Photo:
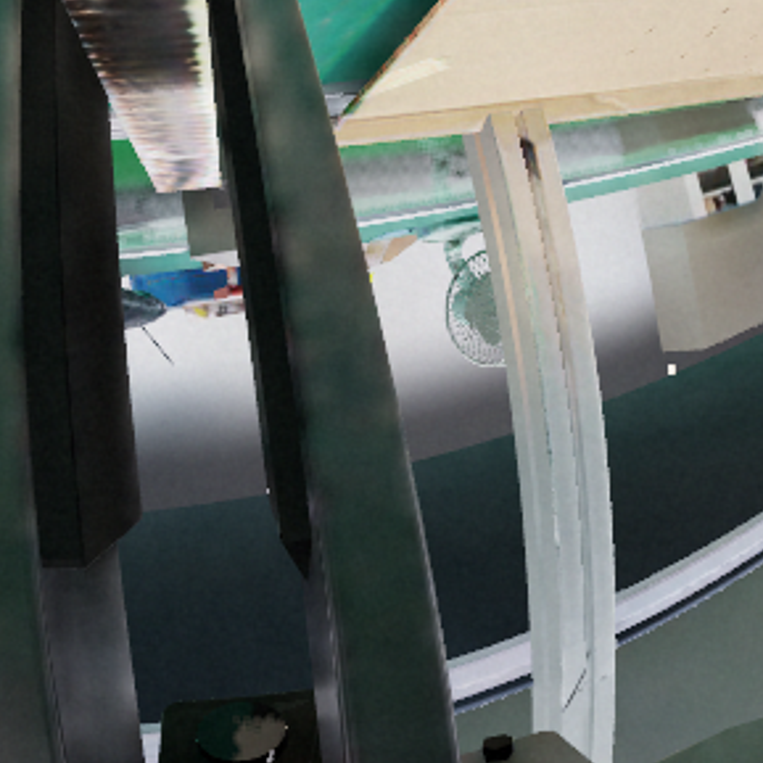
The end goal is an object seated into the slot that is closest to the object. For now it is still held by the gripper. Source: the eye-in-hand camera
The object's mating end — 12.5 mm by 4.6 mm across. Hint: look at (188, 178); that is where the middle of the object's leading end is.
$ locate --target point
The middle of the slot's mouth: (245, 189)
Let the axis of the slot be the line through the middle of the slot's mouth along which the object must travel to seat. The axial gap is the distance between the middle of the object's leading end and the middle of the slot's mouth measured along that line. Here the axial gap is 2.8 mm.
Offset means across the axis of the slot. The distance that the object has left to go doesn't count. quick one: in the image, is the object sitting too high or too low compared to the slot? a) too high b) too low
a

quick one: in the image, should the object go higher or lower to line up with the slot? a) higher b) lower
b

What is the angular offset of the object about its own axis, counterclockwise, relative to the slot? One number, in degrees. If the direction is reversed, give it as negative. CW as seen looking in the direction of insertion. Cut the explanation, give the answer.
-1

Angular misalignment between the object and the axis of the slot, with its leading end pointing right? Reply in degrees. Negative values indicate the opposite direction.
-12

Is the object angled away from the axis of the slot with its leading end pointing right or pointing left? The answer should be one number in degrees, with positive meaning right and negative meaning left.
-12

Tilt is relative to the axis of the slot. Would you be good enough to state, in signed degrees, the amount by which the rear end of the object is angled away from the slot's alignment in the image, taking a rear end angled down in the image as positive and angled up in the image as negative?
-4°

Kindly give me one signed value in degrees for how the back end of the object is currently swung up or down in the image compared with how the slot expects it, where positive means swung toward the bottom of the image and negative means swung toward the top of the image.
-4°
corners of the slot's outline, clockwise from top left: (210, 182), (276, 169), (281, 197), (213, 209)
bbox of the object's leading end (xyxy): [158, 164, 220, 193]
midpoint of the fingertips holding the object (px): (143, 12)
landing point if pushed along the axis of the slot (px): (192, 181)
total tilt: 13°
